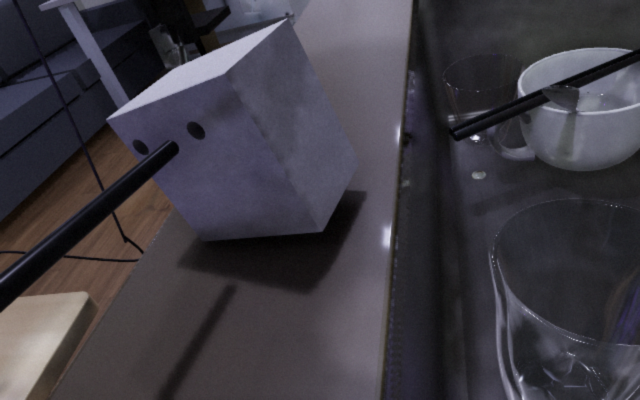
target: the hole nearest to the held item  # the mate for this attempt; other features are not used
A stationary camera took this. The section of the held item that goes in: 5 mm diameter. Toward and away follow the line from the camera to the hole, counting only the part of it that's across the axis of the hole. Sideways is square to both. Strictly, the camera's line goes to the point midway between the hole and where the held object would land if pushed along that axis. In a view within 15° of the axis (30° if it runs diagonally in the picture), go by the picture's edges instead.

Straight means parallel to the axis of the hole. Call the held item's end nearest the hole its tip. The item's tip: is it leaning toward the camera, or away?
away
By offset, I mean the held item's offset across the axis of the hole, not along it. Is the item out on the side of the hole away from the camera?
Yes
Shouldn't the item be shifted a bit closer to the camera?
Yes
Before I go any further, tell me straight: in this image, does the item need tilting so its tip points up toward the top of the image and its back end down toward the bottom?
Yes
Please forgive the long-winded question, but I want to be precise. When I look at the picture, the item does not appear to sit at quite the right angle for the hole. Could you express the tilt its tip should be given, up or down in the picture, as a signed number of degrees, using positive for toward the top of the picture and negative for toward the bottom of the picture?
+2°
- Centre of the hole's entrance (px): x=195, y=130
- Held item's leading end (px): x=173, y=145
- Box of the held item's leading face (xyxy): [166, 138, 181, 152]
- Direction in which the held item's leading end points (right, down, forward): [0.36, -0.60, 0.72]
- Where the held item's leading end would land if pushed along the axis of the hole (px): x=183, y=136
